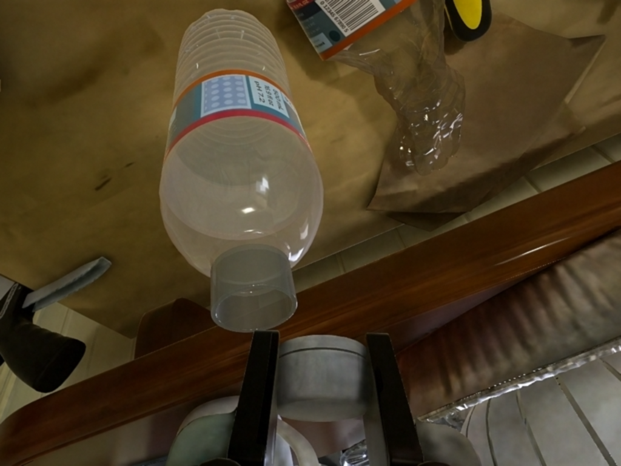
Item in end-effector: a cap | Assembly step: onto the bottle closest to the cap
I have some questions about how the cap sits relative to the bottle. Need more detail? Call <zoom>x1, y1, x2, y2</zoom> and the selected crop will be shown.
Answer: <zoom>140, 106, 500, 466</zoom>
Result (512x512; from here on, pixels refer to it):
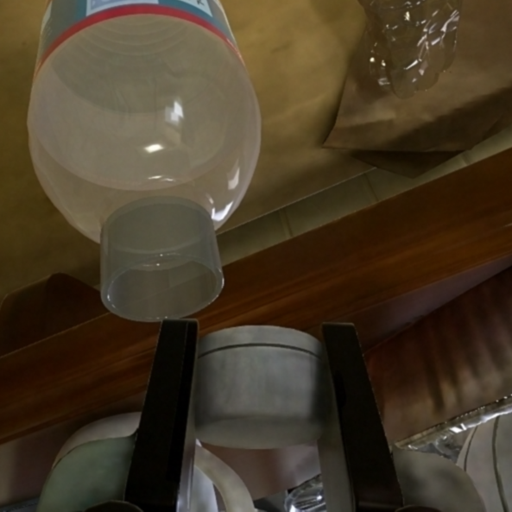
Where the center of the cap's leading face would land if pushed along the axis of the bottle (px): (242, 285)

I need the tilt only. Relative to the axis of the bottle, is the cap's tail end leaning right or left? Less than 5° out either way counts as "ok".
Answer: Left

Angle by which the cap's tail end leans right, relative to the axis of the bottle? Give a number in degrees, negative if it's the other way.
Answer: -11

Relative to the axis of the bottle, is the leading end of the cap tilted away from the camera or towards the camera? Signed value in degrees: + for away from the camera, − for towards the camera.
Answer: -4

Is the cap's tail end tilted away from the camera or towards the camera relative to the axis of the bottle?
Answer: Away

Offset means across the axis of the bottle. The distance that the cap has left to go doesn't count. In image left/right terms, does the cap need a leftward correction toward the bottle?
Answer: Yes

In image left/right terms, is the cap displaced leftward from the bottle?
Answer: No
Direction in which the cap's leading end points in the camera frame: [0.00, -0.77, 0.63]

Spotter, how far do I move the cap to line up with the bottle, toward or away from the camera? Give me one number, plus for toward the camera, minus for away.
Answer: +3.1 mm

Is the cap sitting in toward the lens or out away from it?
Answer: out
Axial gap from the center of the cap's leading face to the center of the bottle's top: 1.56 cm
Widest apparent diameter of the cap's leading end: 133 px
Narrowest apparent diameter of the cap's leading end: 50 px
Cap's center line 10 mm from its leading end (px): (257, 403)
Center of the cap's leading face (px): (256, 351)
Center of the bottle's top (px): (164, 291)
